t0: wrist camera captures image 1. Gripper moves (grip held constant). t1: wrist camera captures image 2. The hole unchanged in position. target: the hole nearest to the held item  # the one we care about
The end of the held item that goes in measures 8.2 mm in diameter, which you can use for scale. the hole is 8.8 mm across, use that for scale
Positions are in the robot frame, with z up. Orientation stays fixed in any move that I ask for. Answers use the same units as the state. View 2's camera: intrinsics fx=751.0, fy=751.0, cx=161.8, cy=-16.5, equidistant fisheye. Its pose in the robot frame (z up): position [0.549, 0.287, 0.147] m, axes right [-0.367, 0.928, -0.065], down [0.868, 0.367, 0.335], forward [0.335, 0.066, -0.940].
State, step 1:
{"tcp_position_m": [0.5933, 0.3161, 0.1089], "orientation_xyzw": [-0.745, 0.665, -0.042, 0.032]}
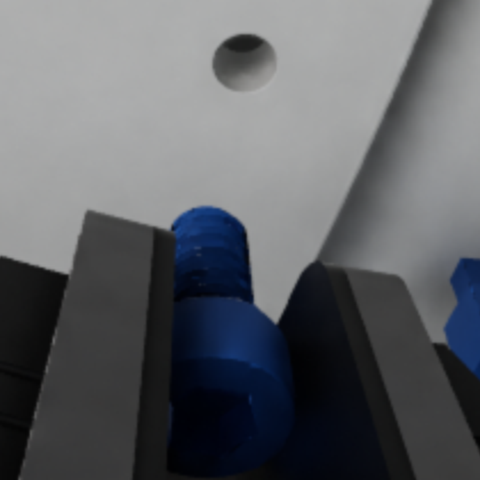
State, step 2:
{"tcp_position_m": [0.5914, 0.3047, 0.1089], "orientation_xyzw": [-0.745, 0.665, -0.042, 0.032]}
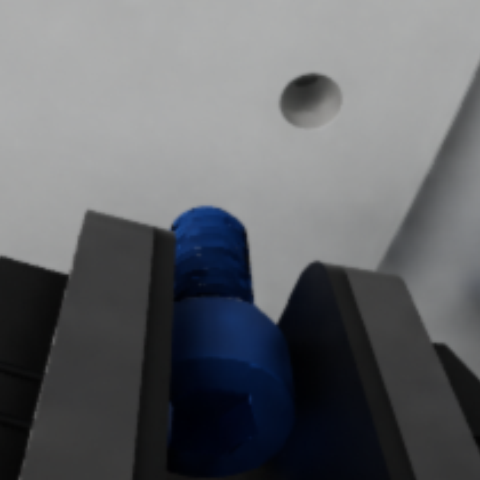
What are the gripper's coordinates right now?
[0.5914, 0.3047, 0.1089]

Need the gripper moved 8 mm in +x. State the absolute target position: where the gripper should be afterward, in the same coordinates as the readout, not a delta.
[0.5994, 0.3047, 0.1089]
